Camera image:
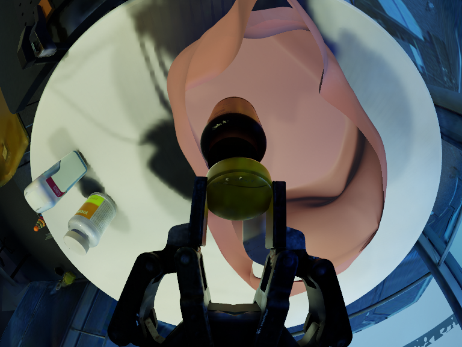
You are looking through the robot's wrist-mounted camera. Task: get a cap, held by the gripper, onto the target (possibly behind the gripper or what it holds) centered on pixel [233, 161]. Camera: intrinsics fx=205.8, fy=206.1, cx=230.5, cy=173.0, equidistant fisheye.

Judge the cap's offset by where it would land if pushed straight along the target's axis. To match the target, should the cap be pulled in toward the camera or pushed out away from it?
Pulled in
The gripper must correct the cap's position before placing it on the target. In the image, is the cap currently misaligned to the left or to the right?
To the right
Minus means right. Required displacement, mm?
3.3 mm
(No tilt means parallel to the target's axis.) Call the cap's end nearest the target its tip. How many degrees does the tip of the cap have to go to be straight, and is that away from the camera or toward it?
11.6°, away from the camera
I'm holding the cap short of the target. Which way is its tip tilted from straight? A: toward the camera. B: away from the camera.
A
